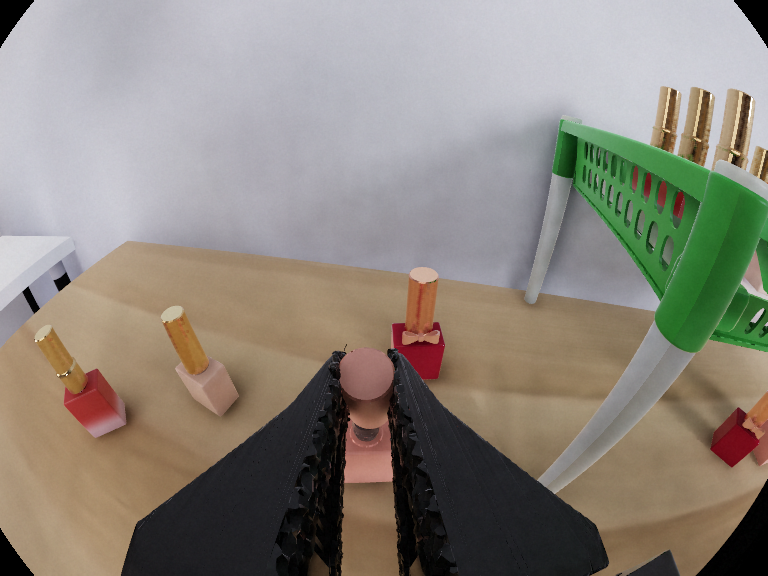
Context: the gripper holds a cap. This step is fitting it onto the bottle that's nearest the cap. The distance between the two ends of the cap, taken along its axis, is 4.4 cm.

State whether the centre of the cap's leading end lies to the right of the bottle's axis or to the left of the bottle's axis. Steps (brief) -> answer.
Bottom at x=369, y=407, bottle at x=365, y=420
Gap along the axis ≈ 10.4 mm
Pushed straight on, it lands at x=370, y=420
Its miss has a component of 4.8 px right
Scale that way ≈ 2.42 px/mm
Offset = 4.8 / 2.42 = 2.0 mm
So: right
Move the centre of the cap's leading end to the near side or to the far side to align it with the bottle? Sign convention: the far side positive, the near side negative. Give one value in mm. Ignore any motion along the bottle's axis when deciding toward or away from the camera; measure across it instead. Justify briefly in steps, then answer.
Bottom at x=369, y=407, bottle at x=365, y=420
Gap along the axis ≈ 10.4 mm
Pushed straight on, it lands at x=370, y=420
Its miss has a component of 0.6 px to the near side
Scale that way ≈ 2.02 px/mm
Offset = 0.6 / 2.02 = 0.3 mm
So: 0.3
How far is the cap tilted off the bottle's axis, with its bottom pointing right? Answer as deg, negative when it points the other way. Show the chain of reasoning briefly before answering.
Bottom at x=369, y=407
30 mm back along its center line: x=367, y=387
If it were straight, that would be at x=367, y=355
The difference has a component of 1.9 px left
At about 3.24 px/mm, that's 1.9 / 3.24 = 0.6 mm
Its upper end leans asin(0.6 / 30) = 1° that way, so its bottom points right
So: 1
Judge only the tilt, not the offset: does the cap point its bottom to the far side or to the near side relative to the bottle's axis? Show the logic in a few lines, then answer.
Bottom at x=369, y=407
30 mm back along its center line: x=367, y=387
If it were straight, that would be at x=367, y=355
The difference has a component of 27.4 px to the near side
At about 2.45 px/mm, that's 27.4 / 2.45 = 11.2 mm
Its upper end leans asin(11.2 / 30) = 22° that way, so its bottom points to the far side
So: far side
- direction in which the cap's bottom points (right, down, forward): [-0.02, 0.55, 0.83]
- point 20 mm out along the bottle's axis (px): x=363, y=392
